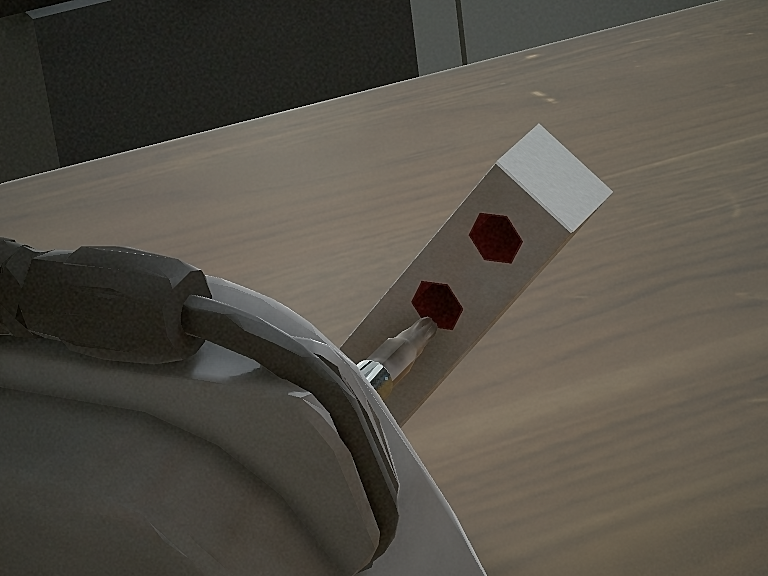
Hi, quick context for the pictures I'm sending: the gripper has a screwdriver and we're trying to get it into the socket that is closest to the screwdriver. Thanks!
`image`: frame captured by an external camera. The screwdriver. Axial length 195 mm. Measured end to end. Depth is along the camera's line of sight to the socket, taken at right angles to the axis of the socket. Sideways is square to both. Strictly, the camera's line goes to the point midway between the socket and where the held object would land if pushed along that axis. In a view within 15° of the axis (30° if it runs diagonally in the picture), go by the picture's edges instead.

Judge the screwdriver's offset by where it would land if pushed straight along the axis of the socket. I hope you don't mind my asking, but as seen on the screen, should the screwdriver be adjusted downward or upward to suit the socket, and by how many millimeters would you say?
Upward, 1.7 mm
